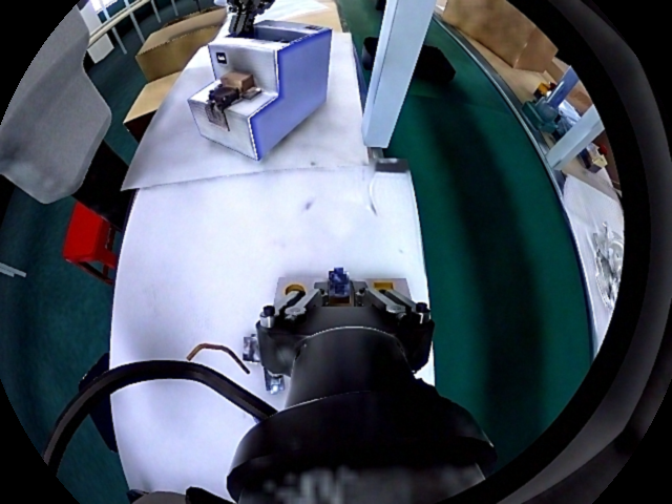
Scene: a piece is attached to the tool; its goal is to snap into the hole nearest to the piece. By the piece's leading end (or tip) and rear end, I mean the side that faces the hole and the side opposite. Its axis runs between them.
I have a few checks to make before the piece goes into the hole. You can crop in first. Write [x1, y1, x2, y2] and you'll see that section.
[270, 230, 380, 340]
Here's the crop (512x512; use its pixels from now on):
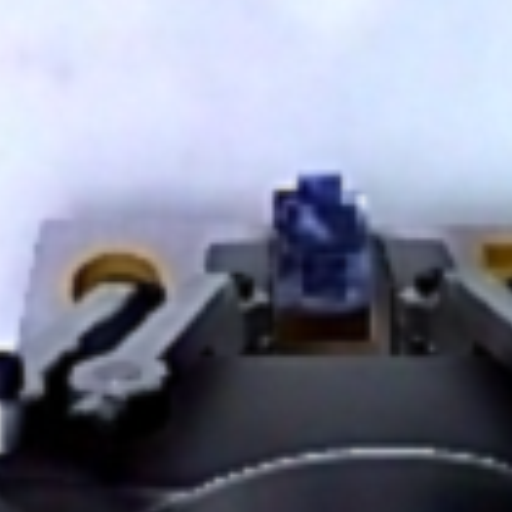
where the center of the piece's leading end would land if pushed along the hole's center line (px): (317, 307)
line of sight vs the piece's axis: 41°
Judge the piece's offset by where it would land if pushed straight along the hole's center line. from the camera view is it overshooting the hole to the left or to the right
to the left
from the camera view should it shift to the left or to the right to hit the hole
to the right
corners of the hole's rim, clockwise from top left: (281, 243), (369, 244), (375, 340), (280, 339)
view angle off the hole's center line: 40°
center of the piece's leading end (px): (319, 266)
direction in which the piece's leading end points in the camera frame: [-0.03, 0.75, 0.66]
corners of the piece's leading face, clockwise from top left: (273, 219), (362, 220), (369, 316), (273, 316)
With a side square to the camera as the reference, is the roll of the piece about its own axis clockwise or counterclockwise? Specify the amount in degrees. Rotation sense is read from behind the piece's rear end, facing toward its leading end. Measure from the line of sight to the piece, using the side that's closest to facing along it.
5° counterclockwise
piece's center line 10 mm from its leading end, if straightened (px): (321, 233)
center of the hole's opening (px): (326, 290)
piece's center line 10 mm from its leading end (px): (321, 233)
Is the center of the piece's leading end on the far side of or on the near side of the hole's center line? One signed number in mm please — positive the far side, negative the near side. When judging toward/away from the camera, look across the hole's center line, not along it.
-4.9
